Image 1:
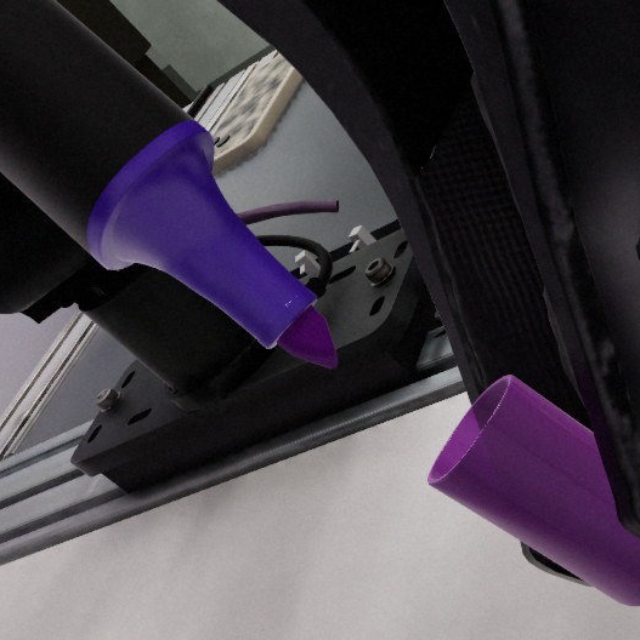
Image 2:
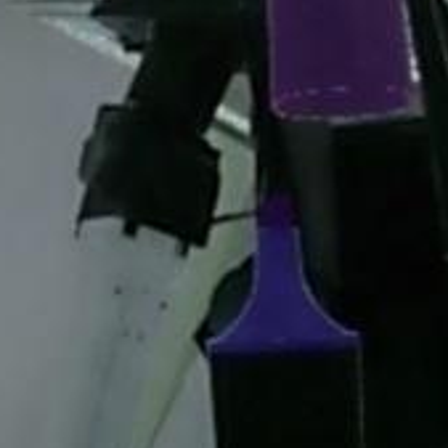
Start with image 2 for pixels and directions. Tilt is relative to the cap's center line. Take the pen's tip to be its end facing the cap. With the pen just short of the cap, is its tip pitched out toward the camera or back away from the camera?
Out toward the camera
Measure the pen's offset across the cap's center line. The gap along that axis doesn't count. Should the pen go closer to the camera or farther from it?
Farther
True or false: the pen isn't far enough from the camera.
True
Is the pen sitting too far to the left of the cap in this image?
Yes
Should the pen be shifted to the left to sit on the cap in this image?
No
